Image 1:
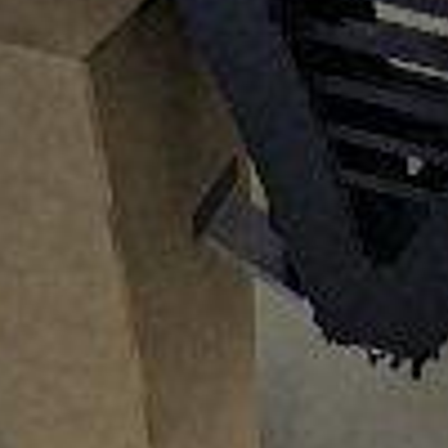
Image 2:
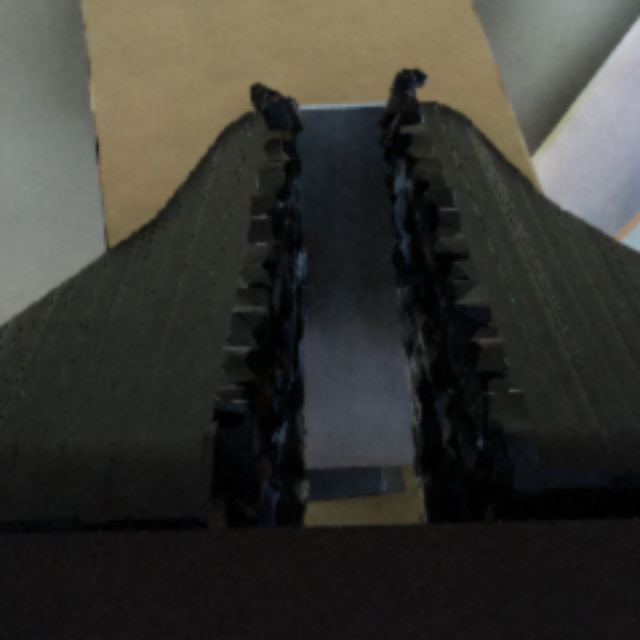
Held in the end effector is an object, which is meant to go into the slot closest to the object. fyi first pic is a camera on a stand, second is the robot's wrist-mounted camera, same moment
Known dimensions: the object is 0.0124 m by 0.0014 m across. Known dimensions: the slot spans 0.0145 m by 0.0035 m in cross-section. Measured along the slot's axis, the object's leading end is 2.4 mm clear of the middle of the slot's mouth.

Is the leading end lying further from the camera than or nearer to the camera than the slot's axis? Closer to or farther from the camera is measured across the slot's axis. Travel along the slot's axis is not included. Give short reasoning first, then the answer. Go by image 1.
Image 1: leading end at (219, 216), slot at (216, 197)
Image 2: leading end at (362, 465), slot at (300, 486)
Let g be the gap along the axis, d the offset away from image 1's camera, and s the offset downward in image 1
s ≈ 2.3 mm
In image 1 it looks 0.7 mm out along the axis: 0.95 g + 0.31 d = 0.7
In image 2 it looks 5.4 mm across the axis (right is positive): -0.87 d + 0.49 s = 5.4
Solving: g = 2.3 mm, d = -4.9 mm
Final answer: nearer
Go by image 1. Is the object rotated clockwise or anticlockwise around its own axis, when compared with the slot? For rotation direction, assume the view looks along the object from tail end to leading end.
clockwise
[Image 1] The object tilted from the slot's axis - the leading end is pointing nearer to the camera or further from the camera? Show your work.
If it were straight, the object would be seen about 72° from end-on
It's seen about 84° from end-on
Its tail end leans 84 - 72 = 12° further from the camera, so its leading end points nearer to the camera
Final answer: nearer
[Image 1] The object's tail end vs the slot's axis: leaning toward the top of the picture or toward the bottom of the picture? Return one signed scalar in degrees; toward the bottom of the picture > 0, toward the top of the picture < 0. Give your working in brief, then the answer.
Leading end at (219, 216)
10 mm back along its center line: (284, 259)
If it were straight, that would be at (291, 233)
The difference has a component of 27.5 px toward the bottom of the picture
At about 7.59 px/mm, that's 27.5 / 7.59 = 3.6 mm
Its tail end leans asin(3.6 / 10) = 21° that way, so its leading end points toward the top of the picture
Final answer: 21
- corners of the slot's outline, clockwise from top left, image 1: (233, 160), (234, 183), (198, 236), (196, 213)
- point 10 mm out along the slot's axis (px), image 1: (285, 214)
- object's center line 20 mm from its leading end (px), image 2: (350, 236)
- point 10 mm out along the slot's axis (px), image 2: (294, 399)
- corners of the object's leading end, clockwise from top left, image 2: (288, 465), (435, 458), (436, 464), (289, 471)
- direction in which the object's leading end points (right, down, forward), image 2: [0.07, 0.99, 0.16]
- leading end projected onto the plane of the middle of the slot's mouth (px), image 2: (363, 485)
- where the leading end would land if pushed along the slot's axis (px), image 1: (202, 212)
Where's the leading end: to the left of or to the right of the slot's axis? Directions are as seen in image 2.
right
